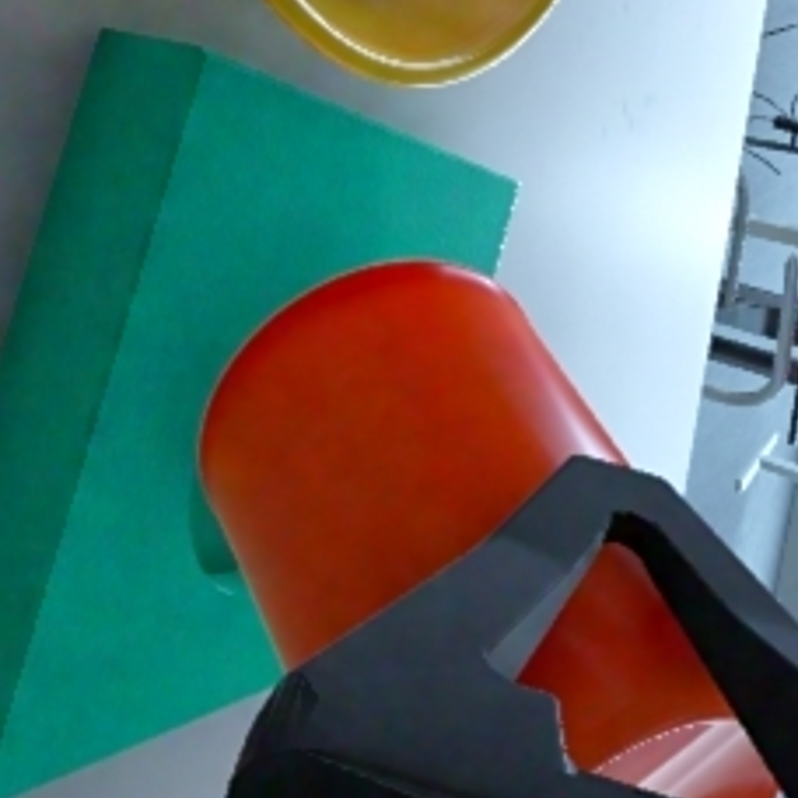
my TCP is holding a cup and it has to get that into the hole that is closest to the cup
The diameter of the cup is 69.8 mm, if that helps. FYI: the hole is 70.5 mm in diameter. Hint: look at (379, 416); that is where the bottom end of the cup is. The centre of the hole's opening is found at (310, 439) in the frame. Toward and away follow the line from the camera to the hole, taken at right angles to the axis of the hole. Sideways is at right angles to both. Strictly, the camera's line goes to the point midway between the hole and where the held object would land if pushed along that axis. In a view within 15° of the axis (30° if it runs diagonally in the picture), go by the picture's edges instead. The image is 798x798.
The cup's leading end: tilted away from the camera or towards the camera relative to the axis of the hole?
away
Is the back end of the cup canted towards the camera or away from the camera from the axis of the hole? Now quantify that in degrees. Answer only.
21° towards
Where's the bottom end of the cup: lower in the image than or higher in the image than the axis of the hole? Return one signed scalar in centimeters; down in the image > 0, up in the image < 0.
-0.98
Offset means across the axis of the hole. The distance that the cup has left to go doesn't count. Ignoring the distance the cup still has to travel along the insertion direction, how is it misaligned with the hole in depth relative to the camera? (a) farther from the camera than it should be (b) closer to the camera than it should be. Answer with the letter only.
b
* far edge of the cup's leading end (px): (477, 490)
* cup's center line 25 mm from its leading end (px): (429, 504)
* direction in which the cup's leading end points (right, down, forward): [-0.40, -0.39, 0.83]
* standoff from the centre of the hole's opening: 2.69 cm
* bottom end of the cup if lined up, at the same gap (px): (407, 483)
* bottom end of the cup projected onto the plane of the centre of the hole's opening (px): (278, 373)
